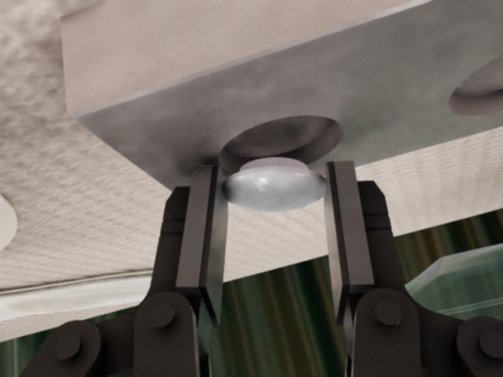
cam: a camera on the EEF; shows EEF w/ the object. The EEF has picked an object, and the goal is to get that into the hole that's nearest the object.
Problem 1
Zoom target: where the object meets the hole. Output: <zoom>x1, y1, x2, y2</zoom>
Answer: <zoom>100, 40, 370, 310</zoom>
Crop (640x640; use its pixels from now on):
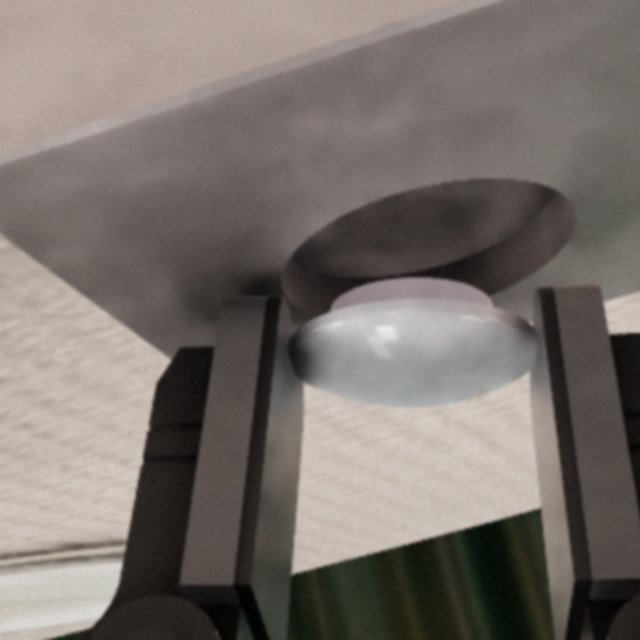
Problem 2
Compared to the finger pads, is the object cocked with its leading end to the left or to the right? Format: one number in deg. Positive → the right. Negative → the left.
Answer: -1
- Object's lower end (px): (411,311)
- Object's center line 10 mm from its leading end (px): (413,391)
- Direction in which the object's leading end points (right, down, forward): [-0.01, -0.93, 0.36]
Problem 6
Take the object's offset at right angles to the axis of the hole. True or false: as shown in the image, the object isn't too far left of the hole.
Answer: False
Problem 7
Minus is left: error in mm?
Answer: -4 mm
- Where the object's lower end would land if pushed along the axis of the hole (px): (403,276)
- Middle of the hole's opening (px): (429,258)
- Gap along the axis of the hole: 5 mm
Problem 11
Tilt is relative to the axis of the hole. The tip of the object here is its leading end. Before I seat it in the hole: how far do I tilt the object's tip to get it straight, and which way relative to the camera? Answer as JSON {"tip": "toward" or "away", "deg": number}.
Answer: {"tip": "toward", "deg": 2}
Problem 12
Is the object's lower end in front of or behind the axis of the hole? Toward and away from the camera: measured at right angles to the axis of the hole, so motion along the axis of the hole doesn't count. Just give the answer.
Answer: Behind
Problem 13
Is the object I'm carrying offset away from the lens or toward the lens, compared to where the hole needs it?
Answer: It's offset away from the lens.
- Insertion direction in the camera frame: [-0.20, -0.92, 0.35]
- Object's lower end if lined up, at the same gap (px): (438,294)
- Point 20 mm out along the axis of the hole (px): (469,418)
